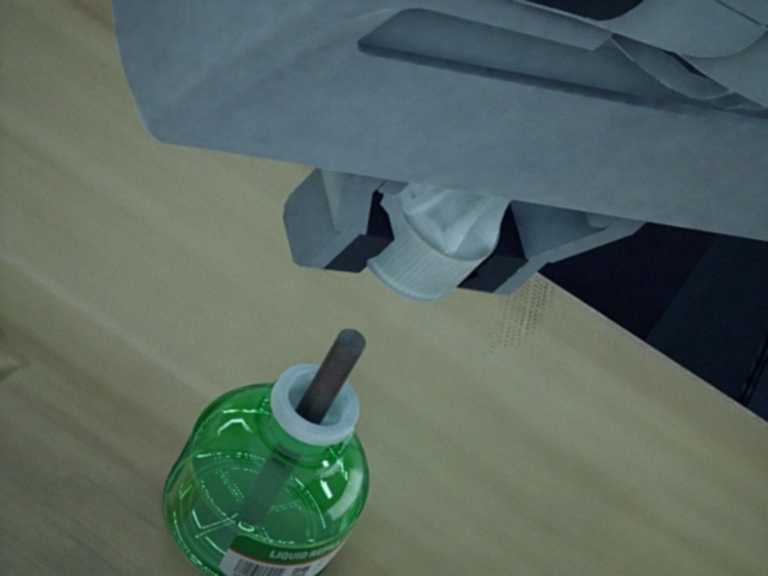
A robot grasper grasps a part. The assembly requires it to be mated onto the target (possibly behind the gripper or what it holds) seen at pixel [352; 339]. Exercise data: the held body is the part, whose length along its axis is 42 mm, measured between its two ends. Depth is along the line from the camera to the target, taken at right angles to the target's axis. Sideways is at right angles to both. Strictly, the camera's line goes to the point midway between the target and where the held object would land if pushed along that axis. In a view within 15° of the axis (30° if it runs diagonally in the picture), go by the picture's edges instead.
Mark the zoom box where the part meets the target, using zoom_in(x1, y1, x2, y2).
zoom_in(290, 160, 550, 420)
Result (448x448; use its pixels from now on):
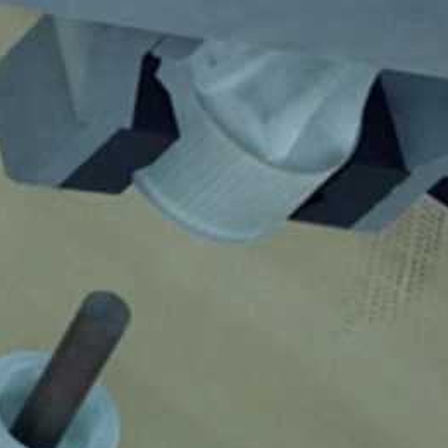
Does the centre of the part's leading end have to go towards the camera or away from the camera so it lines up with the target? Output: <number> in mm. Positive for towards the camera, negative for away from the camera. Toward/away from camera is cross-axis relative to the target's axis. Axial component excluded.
-2.6
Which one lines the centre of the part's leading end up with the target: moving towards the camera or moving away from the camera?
Away
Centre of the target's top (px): [108, 309]
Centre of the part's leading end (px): [197, 148]
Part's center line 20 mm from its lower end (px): [285, 67]
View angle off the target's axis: 42°
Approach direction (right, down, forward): [-0.34, 0.59, 0.73]
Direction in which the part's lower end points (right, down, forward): [-0.54, 0.50, 0.68]
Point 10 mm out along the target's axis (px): [133, 265]
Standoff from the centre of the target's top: 37.8 mm
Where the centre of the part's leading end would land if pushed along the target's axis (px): [98, 320]
